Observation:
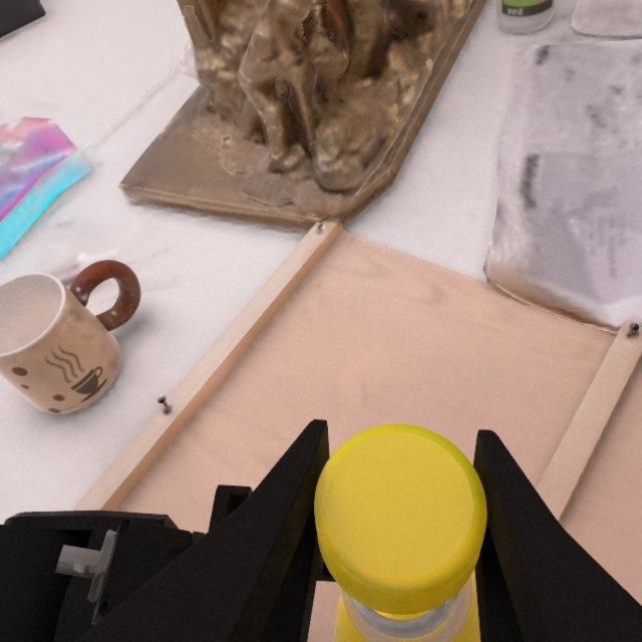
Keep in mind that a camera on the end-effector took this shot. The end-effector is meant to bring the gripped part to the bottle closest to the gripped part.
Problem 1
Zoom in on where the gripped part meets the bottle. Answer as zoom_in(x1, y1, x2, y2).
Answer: zoom_in(250, 332, 560, 642)
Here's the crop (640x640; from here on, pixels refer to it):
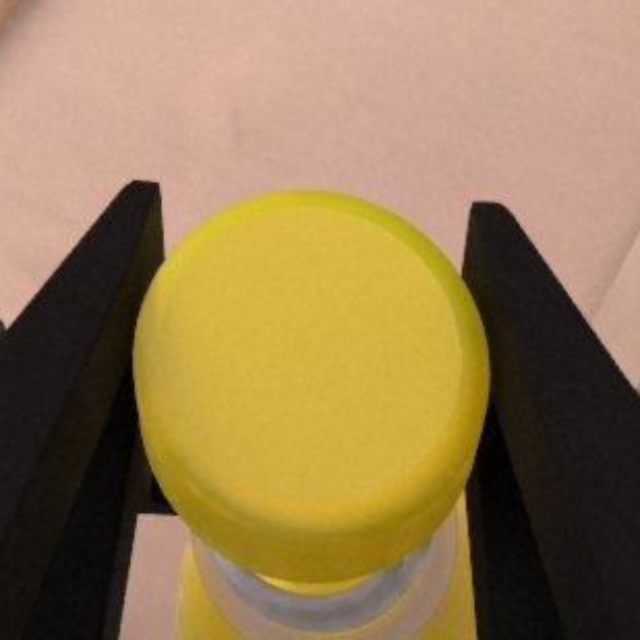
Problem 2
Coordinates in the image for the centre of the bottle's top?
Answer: x=308, y=488
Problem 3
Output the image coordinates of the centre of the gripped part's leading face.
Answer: x=305, y=405
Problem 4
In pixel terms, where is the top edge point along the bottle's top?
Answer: x=300, y=375
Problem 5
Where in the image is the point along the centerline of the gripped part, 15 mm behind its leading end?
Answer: x=308, y=356
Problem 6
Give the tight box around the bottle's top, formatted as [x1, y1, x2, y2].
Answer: [198, 376, 423, 610]
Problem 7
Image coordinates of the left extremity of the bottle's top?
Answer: x=196, y=493
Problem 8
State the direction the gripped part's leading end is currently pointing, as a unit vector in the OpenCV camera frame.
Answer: [0.09, 0.56, 0.83]
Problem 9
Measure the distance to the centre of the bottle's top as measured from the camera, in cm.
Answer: 15.5 cm
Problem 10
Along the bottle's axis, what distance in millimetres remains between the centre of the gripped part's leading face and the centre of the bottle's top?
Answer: Hard to tell from nearly end-on: probably 18 to 35 mm. A side view would settle it.
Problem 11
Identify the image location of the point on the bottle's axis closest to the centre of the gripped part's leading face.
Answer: x=277, y=412
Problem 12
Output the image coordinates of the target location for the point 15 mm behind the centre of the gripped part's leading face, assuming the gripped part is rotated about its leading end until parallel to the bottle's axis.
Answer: x=287, y=351
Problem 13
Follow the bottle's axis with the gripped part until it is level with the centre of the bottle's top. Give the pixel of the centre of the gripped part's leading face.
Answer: x=332, y=482
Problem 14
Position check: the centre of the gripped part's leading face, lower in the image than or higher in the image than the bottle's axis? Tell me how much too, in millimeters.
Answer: 0 mm
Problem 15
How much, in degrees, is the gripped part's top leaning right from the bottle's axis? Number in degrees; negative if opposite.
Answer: 6.7
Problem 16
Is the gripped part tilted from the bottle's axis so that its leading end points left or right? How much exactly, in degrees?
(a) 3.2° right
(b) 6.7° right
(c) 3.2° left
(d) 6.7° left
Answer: d
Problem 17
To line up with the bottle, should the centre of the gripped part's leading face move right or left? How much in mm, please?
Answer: Left, 3 mm
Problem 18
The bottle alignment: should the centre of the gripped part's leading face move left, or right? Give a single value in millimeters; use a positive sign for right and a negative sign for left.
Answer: -3
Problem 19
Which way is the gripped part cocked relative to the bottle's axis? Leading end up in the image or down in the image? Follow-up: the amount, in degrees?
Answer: Up, 1.9°
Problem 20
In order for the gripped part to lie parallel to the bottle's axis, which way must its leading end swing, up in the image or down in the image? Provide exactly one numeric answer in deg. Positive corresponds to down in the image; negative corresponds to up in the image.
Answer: 1.9
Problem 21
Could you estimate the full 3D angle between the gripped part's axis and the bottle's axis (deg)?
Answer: 6.9°
